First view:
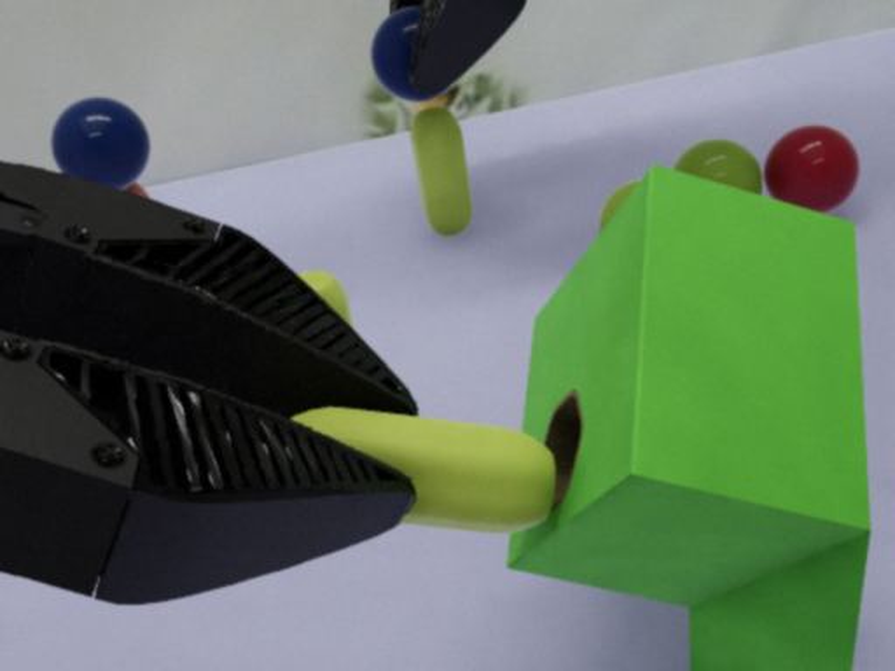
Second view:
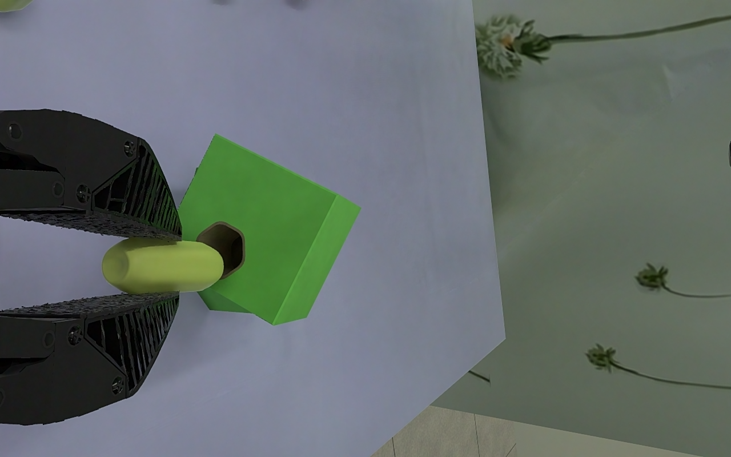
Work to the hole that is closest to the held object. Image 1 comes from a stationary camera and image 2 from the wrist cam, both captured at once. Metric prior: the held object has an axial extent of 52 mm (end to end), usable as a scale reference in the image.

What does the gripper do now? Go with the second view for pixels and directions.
Tilt the held object's tail end 7.7° toward the viewer, pivoting on its leading end. Shift the held object 7.5 mm toward the top of the picture and 2.5 mm toward the viewer. Then push it straight in.
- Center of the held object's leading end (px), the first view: (548, 486)
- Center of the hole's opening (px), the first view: (559, 452)
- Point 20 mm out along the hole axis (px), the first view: (463, 429)
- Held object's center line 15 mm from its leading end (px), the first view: (473, 477)
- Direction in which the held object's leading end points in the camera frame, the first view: [0.99, 0.13, 0.10]
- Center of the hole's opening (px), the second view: (220, 250)
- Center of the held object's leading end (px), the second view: (211, 266)
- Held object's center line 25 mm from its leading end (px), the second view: (171, 266)
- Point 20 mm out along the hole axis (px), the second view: (195, 247)
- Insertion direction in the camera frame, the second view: [0.22, 0.09, 0.97]
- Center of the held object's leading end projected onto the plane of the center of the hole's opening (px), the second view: (213, 266)
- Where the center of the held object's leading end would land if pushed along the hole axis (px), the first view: (556, 488)
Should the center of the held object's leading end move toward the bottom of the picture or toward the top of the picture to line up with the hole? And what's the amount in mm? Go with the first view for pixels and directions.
7.0 mm up
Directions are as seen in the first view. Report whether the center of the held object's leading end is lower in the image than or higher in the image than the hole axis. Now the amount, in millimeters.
7.0 mm lower
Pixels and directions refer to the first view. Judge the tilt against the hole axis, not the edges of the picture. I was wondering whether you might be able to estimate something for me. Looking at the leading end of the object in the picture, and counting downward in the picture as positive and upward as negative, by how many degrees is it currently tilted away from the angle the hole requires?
-6.2°
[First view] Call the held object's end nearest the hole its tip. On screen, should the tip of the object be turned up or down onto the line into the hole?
down
